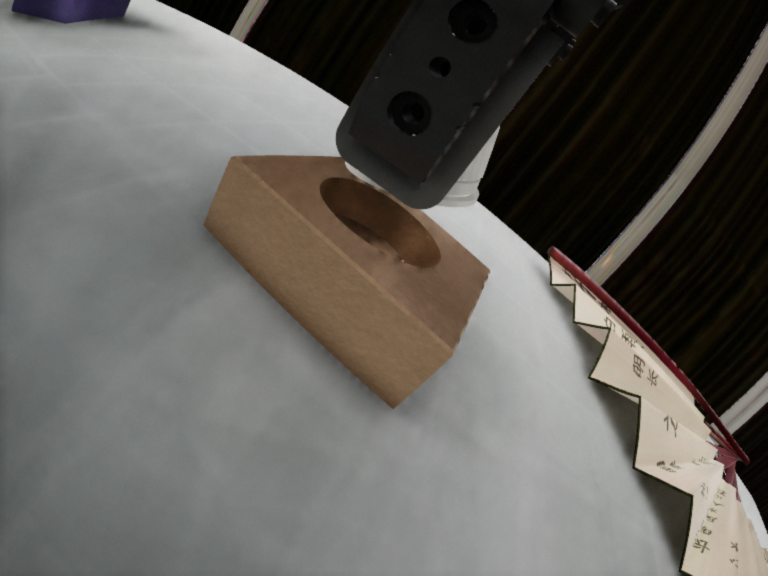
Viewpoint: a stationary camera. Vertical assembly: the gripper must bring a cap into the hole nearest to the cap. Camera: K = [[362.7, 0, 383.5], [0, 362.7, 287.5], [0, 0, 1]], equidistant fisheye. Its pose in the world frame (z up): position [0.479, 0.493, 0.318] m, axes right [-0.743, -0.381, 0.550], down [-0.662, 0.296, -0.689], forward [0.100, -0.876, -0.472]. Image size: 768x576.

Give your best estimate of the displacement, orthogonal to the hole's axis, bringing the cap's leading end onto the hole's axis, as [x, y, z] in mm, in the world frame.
[-0.3, 0.4, 0.0]
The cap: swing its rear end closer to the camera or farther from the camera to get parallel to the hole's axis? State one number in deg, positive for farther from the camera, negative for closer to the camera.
6
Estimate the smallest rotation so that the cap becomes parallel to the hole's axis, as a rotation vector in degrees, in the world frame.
[10, -16, 0]
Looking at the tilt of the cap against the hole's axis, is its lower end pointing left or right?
right
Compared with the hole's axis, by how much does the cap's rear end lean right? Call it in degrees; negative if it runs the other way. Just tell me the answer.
-18
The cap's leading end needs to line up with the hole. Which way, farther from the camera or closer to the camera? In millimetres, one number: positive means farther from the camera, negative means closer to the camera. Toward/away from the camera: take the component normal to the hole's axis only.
-0.5
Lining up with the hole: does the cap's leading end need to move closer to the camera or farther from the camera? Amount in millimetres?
closer, 0.5 mm
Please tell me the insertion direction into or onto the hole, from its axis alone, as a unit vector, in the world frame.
[0.00, 0.00, -1.00]
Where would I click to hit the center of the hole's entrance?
(383, 217)
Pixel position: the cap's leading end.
(412, 176)
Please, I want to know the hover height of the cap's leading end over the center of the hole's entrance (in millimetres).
12.2 mm
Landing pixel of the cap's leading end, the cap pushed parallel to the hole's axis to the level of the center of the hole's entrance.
(382, 216)
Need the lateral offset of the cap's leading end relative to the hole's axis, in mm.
0.5 mm
